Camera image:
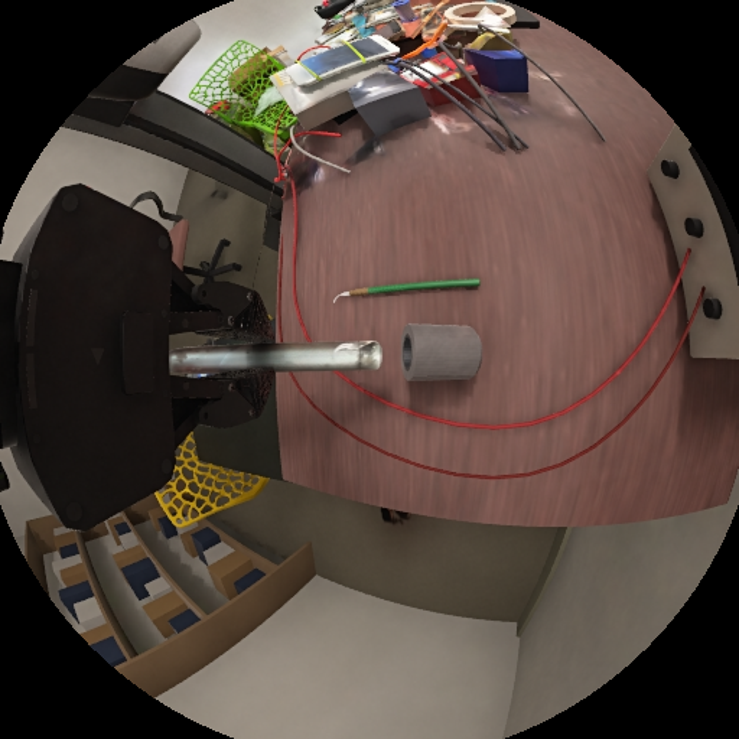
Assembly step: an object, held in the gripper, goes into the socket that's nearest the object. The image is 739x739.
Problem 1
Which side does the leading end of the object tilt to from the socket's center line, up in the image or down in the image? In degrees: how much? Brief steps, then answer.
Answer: Leading end at [380, 355]
50 mm back along its center line: [313, 356]
If it were straight, that would be at [313, 356]
The difference has a component of 0.4 px down in the image
At about 1.35 px/mm, that's 0.4 / 1.35 = 0.3 mm
Its back end leans asin(0.3 / 50) = 0° that way
So: 0°
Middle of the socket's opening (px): [407, 352]
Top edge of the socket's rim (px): [407, 336]
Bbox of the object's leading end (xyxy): [378, 342, 382, 368]
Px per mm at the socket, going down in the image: 1.4
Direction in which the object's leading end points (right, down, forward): [0.99, -0.02, 0.14]
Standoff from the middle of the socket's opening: 18.1 mm
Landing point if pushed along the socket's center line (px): [403, 355]
